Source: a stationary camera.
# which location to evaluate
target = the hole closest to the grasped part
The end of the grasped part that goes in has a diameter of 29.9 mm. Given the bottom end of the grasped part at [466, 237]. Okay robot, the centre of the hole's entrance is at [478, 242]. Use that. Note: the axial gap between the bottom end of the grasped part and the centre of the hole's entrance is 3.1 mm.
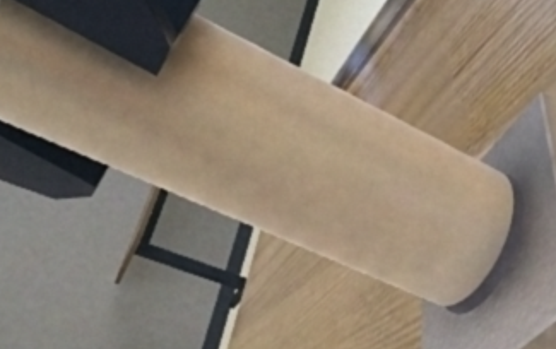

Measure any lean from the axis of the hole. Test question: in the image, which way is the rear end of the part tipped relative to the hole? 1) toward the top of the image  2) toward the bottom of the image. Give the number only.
1
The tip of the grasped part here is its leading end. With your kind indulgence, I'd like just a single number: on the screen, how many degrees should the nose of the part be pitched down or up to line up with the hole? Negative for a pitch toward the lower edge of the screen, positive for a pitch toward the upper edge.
+2.5°
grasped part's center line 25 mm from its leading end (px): [361, 187]
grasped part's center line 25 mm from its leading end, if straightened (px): [358, 192]
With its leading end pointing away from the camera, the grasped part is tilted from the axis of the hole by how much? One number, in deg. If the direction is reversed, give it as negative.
+1.6
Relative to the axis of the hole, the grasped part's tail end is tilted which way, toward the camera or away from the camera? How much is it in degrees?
1.6 deg toward
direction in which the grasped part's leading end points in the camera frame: [0.85, 0.39, 0.35]
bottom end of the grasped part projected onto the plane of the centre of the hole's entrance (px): [479, 242]
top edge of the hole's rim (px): [506, 174]
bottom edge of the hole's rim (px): [449, 311]
